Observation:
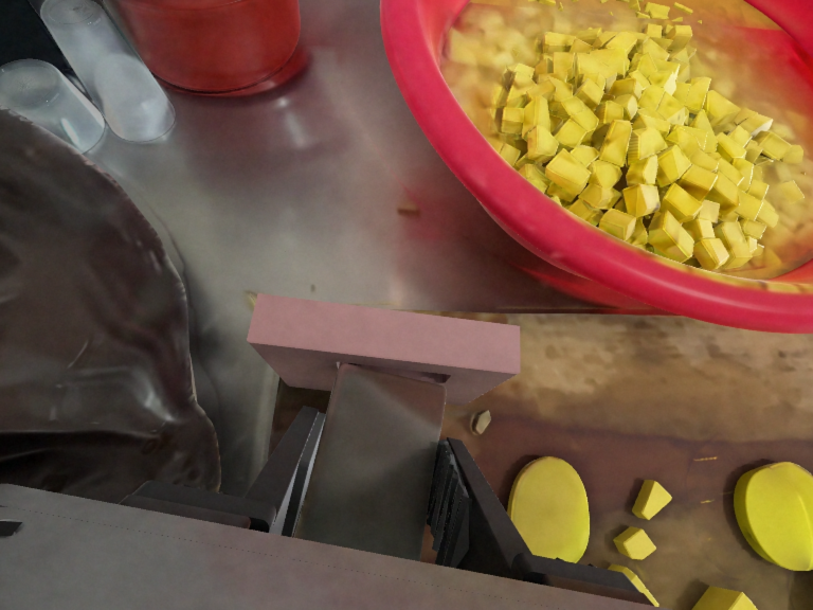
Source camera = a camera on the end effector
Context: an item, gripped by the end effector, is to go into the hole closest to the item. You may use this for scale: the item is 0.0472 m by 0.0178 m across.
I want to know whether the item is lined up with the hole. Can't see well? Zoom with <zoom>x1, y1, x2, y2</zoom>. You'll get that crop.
<zoom>280, 320, 560, 600</zoom>
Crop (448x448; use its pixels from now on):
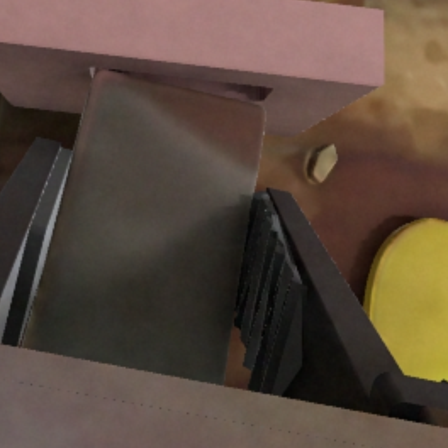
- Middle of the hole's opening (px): [180, 85]
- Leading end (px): [179, 92]
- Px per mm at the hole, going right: 3.7
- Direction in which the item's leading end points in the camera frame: [0.18, -0.89, 0.42]
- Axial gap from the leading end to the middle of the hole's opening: 2.2 mm
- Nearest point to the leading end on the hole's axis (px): [179, 92]
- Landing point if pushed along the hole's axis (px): [179, 84]
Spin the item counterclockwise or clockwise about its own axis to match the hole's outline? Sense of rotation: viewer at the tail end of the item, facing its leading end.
Counterclockwise
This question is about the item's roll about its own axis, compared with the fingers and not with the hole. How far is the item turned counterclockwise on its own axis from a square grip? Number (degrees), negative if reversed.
-3
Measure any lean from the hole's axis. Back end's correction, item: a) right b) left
a
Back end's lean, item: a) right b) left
b
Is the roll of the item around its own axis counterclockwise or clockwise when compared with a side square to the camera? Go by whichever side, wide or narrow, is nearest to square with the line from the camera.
Clockwise
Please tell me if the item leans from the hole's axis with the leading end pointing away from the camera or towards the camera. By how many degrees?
3° away
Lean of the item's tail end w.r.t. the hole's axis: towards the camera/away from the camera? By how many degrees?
3° towards
